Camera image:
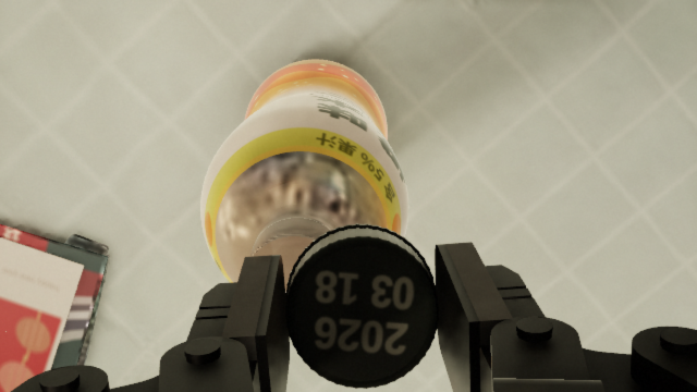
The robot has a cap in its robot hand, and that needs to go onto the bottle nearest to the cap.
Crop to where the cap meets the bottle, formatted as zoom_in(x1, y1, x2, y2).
zoom_in(130, 62, 460, 392)
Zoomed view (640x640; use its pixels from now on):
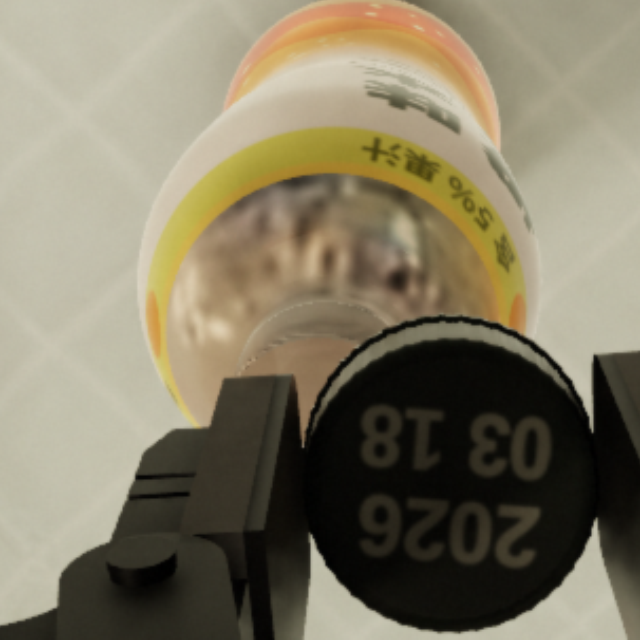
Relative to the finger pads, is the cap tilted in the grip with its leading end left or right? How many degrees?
0°
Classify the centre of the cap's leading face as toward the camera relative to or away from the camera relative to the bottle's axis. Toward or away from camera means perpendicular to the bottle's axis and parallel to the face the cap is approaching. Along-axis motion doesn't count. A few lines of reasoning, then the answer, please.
Leading end at (448,457), bottle at (321,427)
Gap along the axis ≈ 38.5 mm
Pushed straight on, it lands at (439,338)
Its miss has a component of 93.5 px toward the camera
Scale that way ≈ 7.24 px/mm
Offset = 93.5 / 7.24 = 12.9 mm
Final answer: toward
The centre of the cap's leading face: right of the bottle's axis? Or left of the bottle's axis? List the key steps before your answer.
Leading end at (448,457), bottle at (321,427)
Gap along the axis ≈ 38.5 mm
Pushed straight on, it lands at (439,338)
Its miss has a component of 115.5 px right
Scale that way ≈ 7.72 px/mm
Offset = 115.5 / 7.72 = 15.0 mm
Final answer: right
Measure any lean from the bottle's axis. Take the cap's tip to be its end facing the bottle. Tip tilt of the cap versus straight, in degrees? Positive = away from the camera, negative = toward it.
+13°
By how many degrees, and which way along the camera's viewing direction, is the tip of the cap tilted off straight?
13° away from the camera
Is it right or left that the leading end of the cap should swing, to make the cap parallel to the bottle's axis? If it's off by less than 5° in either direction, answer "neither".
neither
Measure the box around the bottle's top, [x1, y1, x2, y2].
[225, 337, 416, 515]
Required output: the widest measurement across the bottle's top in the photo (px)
191
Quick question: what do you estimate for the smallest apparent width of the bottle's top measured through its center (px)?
176
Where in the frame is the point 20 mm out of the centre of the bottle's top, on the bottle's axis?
(312,492)
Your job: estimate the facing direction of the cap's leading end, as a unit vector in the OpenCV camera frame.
[-0.01, -0.05, 1.00]
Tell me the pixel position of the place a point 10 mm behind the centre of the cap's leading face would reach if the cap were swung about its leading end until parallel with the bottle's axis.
(451,497)
